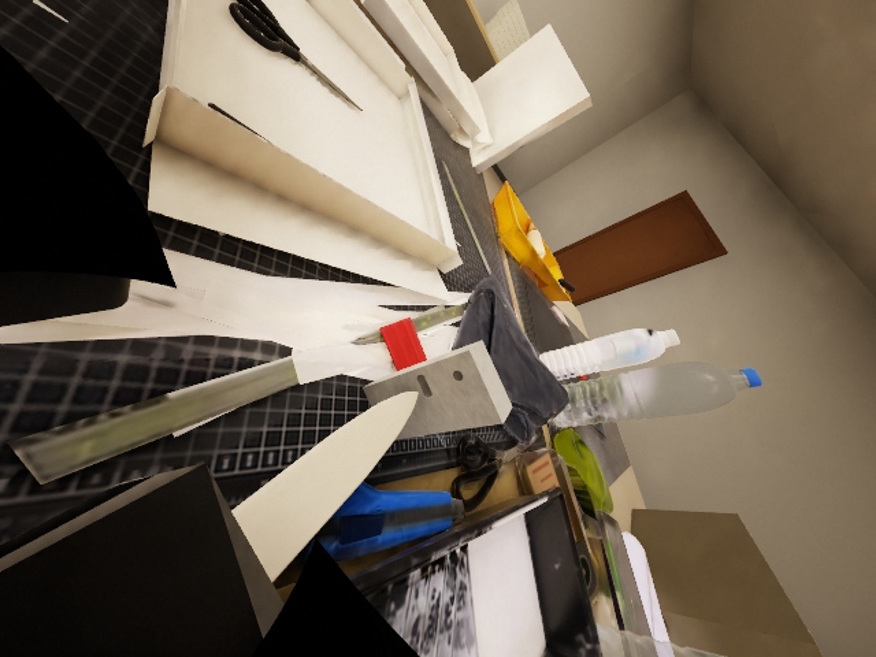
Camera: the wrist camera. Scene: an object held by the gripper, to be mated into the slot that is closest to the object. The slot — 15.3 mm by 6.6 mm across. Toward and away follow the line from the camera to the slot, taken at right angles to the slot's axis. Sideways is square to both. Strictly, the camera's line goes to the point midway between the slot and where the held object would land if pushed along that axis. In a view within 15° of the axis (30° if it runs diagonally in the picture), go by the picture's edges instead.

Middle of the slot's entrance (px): (424, 385)
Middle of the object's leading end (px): (416, 392)
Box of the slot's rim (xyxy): [417, 374, 431, 396]
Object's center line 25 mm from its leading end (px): (394, 412)
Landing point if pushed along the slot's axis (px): (420, 390)
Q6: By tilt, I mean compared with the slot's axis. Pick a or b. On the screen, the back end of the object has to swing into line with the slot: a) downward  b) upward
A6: b
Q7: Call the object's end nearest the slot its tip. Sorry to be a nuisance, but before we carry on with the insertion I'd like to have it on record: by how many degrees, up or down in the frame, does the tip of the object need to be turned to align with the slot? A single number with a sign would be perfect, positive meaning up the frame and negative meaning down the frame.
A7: -3.3°
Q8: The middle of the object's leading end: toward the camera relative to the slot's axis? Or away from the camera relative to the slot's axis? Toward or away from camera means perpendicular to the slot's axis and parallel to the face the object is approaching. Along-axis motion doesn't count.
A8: Away
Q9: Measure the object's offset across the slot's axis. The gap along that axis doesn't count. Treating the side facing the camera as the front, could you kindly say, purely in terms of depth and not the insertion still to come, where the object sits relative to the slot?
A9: Behind it
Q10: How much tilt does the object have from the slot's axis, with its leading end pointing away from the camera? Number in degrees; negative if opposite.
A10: 4.1
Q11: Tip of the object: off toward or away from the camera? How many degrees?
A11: Away, 4.1°
